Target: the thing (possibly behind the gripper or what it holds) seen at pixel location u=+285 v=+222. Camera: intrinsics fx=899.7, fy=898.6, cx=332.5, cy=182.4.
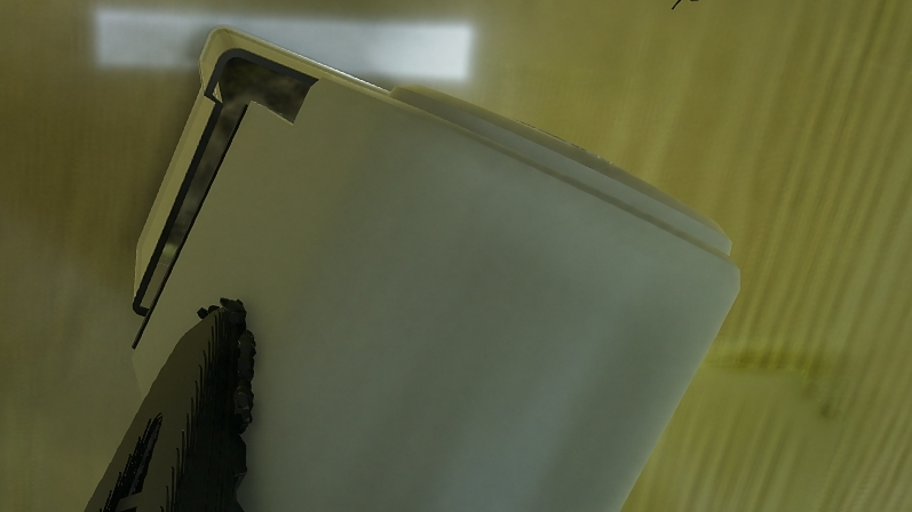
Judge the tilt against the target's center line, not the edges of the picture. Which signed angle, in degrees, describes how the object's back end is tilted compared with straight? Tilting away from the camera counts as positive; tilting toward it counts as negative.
-5.5°
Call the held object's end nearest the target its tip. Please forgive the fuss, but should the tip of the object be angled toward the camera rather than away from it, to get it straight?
Yes
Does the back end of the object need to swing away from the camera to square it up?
Yes
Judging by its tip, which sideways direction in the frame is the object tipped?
Left
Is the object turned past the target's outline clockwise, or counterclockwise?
clockwise
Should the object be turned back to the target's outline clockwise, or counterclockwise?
counterclockwise
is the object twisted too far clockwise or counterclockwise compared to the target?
clockwise
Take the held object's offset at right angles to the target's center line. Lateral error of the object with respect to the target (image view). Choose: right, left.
Right
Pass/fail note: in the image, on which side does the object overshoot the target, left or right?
Right
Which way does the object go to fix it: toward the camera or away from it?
Toward the camera, 5.1 mm.
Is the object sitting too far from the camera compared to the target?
Yes
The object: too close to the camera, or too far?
Too far
